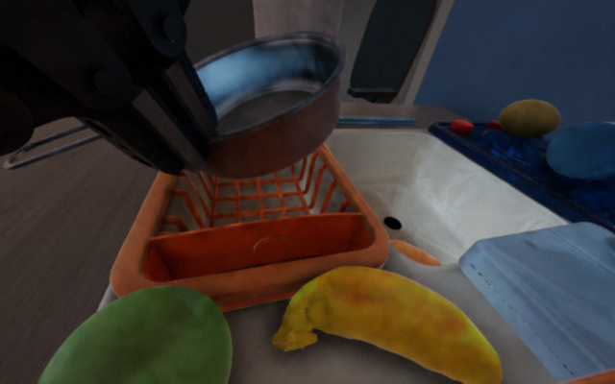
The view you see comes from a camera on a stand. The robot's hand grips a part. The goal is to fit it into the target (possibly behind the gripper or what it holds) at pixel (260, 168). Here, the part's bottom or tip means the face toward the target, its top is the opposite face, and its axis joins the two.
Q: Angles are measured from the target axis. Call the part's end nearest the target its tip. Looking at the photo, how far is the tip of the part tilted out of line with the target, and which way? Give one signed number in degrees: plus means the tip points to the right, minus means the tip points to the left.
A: 21°
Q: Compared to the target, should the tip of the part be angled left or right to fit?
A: Left.
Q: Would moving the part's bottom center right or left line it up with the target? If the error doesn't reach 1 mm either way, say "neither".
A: Left
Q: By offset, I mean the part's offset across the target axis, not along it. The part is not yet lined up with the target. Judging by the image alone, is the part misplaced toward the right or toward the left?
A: Toward the right
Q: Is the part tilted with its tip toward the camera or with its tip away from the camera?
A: It's tilted 10° with its tip away from the camera.
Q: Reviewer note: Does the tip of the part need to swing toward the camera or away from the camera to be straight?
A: The tip needs to swing 10° toward the camera.
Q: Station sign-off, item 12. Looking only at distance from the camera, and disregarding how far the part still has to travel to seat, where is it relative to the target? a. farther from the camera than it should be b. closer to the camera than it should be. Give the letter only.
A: a
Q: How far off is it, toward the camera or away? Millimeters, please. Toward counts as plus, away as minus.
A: -2.7 mm
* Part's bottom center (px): (265, 125)
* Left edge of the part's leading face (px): (197, 144)
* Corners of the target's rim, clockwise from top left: (189, 124), (307, 125), (384, 246), (126, 288)
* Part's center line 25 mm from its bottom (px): (247, 82)
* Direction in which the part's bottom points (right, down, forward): [0.22, 0.60, 0.77]
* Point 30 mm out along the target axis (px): (258, 124)
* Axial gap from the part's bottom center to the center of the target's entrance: 2.85 cm
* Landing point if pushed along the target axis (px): (266, 166)
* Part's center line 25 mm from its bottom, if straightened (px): (264, 78)
